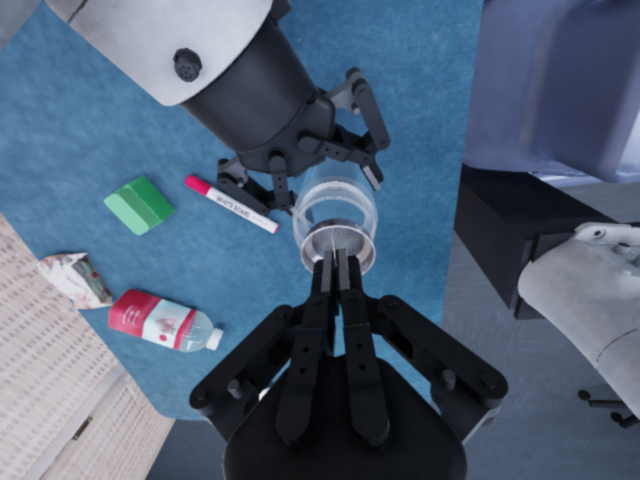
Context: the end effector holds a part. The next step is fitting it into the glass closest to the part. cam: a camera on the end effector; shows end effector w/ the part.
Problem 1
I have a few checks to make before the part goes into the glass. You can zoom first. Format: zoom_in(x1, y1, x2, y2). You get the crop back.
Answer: zoom_in(260, 160, 390, 290)
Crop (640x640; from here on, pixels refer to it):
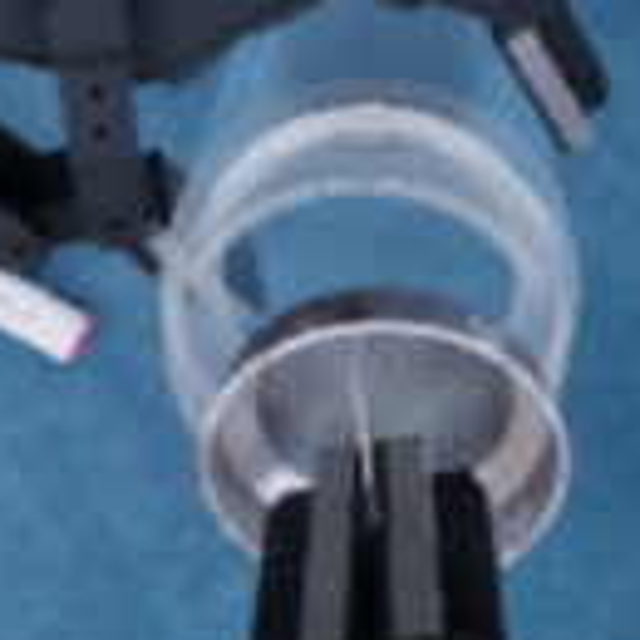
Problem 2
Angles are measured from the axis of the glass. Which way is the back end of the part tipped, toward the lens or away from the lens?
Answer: Away from the lens
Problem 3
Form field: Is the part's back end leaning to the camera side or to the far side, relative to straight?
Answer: The back end leans 8° to the far side.
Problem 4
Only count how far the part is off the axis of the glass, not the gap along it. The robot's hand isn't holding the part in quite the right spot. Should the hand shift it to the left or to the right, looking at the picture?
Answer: It should shift it to the left.
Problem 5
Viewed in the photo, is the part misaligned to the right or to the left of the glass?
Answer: Right
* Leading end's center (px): [382, 405]
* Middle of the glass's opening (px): [363, 362]
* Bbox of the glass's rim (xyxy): [184, 198, 544, 507]
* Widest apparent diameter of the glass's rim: 361 px
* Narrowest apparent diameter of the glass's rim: 309 px
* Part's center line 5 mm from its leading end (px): [382, 427]
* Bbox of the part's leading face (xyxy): [239, 286, 528, 510]
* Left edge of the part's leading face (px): [239, 399]
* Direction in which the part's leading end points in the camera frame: [0.06, -0.63, 0.78]
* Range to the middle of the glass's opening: 21.0 cm
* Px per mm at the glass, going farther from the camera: 5.6
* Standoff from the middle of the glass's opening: 12.4 mm
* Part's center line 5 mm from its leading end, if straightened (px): [382, 424]
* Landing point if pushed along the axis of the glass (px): [384, 363]
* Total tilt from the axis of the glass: 8 degrees
